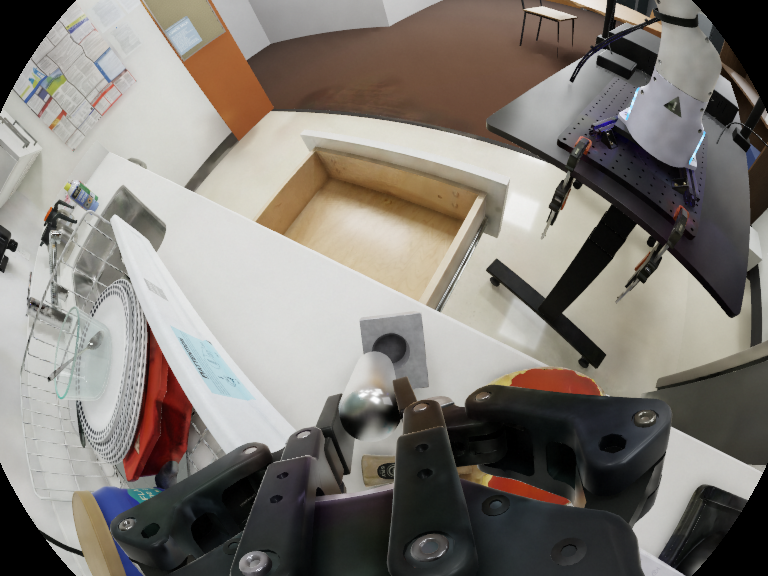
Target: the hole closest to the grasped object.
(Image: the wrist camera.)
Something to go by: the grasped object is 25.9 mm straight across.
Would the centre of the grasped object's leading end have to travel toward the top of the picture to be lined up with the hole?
yes

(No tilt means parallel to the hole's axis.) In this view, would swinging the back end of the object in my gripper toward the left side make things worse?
Yes

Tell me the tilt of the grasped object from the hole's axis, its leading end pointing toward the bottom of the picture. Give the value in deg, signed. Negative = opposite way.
1
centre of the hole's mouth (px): x=390, y=352
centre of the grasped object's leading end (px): x=374, y=369
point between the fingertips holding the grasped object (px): x=373, y=406
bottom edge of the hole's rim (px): x=390, y=370
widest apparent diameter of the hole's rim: 38 px
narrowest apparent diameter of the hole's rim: 37 px
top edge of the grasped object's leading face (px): x=374, y=351
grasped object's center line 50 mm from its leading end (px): x=372, y=389
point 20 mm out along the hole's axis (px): x=392, y=357
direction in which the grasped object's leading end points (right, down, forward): [-0.01, 0.07, 1.00]
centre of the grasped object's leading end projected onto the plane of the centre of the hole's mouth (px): x=374, y=364
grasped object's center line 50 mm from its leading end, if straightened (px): x=375, y=391
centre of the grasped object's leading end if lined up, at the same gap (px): x=392, y=356
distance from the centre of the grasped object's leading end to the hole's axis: 15.3 mm
